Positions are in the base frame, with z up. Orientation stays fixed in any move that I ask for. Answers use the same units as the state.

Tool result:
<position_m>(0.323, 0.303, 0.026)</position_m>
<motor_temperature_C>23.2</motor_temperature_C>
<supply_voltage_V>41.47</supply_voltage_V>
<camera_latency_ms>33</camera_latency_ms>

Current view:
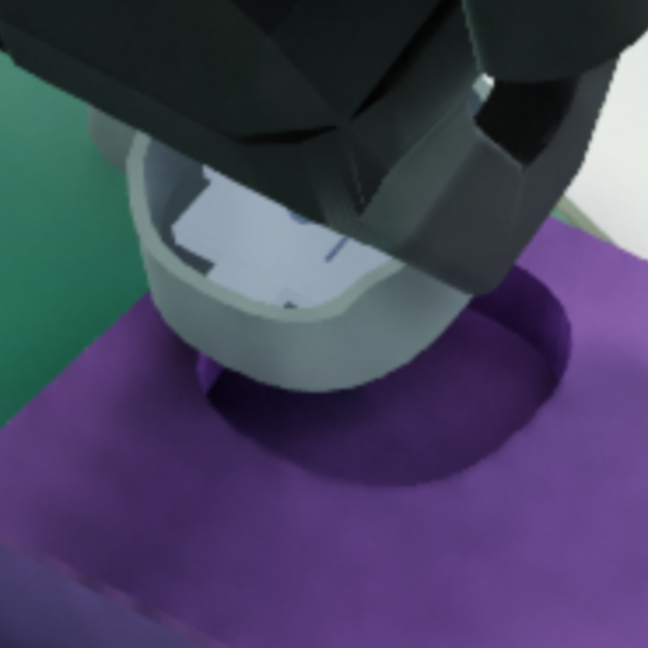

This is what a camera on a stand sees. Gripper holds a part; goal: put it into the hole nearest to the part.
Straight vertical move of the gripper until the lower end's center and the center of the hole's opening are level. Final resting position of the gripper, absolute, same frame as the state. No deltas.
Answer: (0.323, 0.303, 0.020)

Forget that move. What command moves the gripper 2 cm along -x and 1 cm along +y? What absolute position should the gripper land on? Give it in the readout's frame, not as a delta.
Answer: (0.303, 0.313, 0.026)

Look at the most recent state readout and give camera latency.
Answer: 33 ms
